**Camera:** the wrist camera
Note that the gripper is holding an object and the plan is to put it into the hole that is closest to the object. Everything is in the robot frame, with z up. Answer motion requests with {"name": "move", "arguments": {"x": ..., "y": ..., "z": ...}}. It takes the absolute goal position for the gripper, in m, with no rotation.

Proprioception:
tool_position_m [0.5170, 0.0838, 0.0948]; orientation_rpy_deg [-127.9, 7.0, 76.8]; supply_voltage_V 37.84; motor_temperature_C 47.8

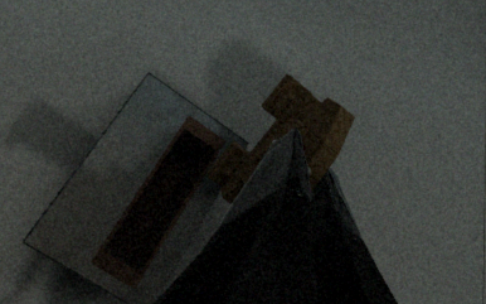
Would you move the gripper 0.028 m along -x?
{"name": "move", "arguments": {"x": 0.4890, "y": 0.0838, "z": 0.0948}}
